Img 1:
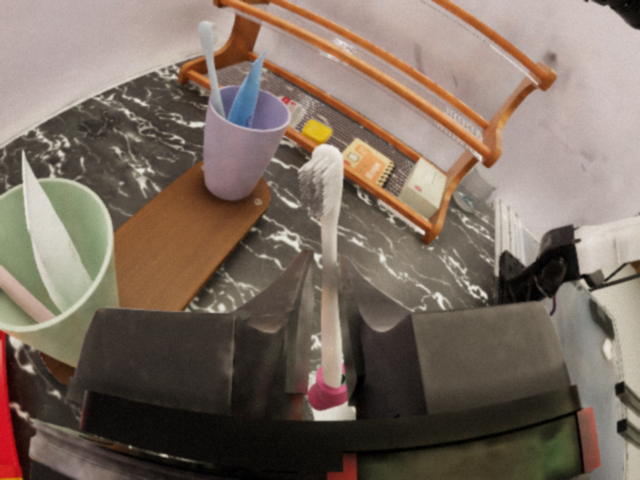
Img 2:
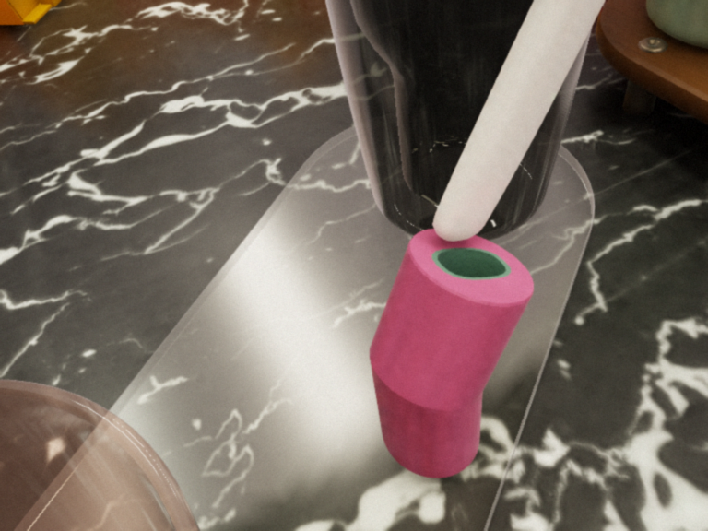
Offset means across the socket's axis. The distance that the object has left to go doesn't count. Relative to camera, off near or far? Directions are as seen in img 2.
Far
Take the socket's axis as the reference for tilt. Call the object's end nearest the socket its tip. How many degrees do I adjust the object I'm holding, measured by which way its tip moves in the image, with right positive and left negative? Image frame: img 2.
4°
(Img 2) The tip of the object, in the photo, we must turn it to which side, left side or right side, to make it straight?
right
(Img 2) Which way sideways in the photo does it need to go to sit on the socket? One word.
right
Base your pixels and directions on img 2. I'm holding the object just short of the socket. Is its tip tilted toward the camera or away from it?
Away from the camera.
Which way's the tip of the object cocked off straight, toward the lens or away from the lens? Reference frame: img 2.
Away
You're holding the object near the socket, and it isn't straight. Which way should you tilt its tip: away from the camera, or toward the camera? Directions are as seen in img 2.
toward
